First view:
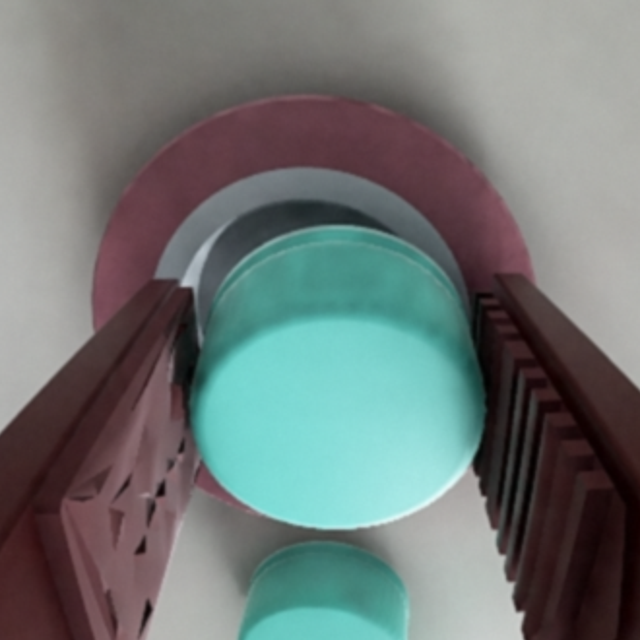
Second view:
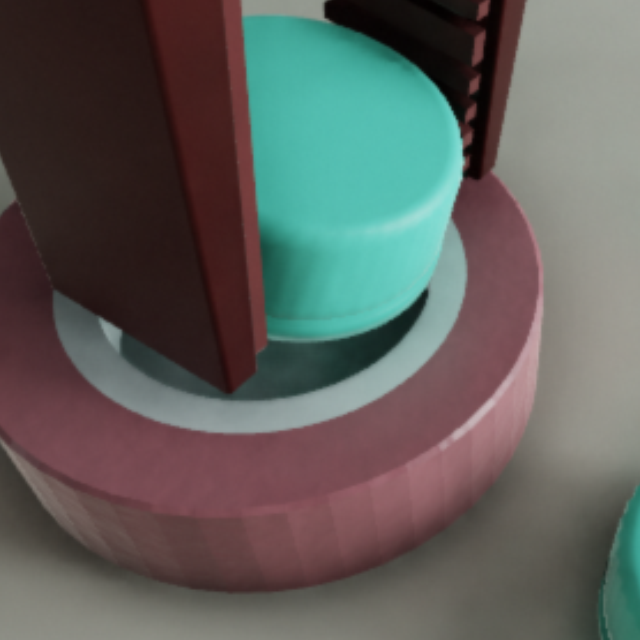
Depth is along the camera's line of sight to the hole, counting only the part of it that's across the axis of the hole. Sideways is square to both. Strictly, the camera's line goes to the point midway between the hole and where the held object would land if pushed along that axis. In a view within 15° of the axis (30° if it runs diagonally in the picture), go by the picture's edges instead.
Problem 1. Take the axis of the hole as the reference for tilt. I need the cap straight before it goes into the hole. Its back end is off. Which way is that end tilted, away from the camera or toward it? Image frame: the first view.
Away from the camera.

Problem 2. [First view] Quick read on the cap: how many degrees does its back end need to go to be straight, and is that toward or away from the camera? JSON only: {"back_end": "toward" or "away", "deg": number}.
{"back_end": "toward", "deg": 11}

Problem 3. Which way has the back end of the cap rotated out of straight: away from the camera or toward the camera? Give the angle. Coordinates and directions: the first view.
Away from the camera, 11°

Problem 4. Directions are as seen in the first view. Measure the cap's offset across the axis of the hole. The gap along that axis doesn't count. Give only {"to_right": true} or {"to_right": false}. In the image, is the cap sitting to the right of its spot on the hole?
{"to_right": true}

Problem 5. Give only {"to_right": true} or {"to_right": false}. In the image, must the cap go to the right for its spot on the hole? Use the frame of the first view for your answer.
{"to_right": false}

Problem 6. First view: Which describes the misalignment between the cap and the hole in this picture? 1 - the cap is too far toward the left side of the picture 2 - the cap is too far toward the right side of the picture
2

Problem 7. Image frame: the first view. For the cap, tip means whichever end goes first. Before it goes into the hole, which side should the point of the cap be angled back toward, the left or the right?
It should be angled back toward the right.

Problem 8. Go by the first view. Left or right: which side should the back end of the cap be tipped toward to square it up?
Left

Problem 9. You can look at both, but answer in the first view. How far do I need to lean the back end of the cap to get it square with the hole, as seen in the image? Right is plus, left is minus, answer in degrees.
-9°
